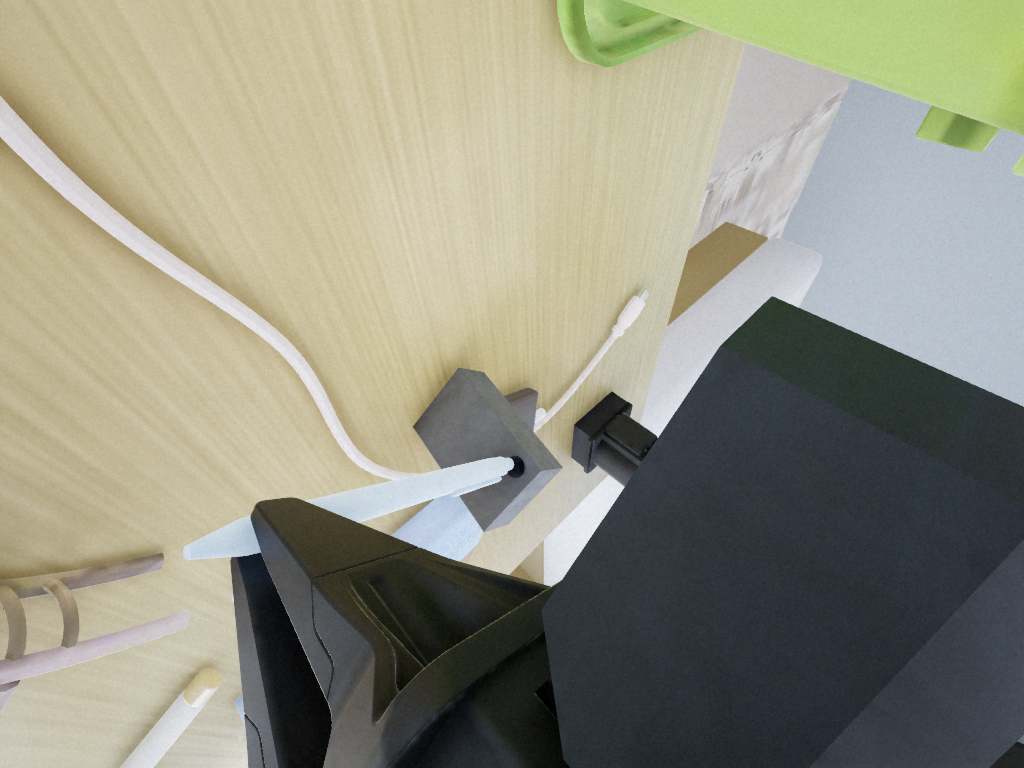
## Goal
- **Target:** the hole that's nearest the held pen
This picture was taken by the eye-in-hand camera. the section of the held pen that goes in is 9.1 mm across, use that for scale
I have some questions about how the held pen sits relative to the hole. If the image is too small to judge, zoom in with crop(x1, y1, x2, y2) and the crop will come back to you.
crop(470, 400, 570, 500)
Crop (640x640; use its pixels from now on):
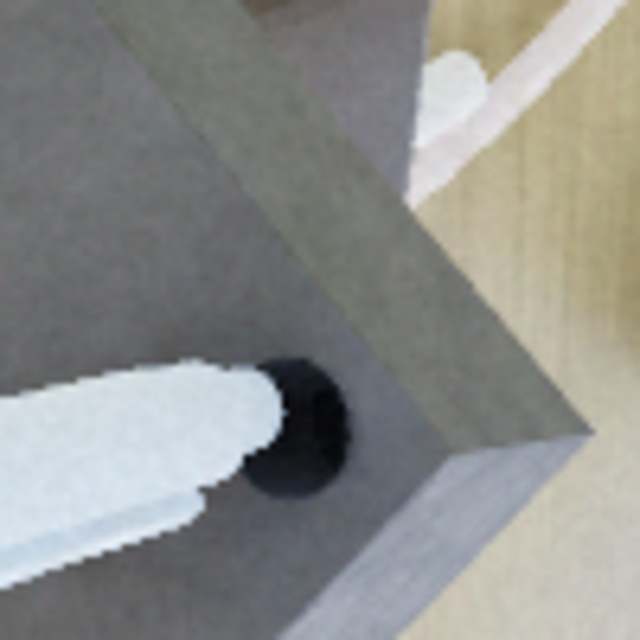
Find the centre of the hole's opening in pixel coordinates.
[288, 428]
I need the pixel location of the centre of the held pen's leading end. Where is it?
[245, 409]
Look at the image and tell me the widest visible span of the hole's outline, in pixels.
146 px
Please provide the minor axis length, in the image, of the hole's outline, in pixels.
121 px
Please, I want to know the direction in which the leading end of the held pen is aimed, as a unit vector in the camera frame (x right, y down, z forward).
[0.45, 0.03, 0.89]
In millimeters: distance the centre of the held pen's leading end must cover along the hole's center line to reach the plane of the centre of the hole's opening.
1.5 mm
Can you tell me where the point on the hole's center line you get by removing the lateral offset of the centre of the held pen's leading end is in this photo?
[277, 429]
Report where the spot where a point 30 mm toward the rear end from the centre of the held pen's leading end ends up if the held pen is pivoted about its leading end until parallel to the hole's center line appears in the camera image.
[11, 436]
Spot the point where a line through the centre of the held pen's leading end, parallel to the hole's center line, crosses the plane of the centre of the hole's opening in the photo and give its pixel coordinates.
[256, 408]
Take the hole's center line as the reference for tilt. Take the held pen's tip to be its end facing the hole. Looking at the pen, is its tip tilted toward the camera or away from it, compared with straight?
away
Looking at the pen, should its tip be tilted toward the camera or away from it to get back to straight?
toward
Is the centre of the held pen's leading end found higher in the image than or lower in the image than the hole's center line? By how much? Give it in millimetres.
Higher, 1.8 mm
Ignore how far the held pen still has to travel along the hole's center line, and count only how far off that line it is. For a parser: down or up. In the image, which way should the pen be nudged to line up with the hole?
down
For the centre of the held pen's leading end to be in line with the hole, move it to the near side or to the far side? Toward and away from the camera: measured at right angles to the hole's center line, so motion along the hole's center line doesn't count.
Near side
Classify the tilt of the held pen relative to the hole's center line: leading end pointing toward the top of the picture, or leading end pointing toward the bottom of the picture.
Up
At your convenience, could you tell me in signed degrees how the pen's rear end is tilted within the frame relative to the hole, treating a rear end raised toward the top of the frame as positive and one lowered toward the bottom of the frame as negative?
-4.1°
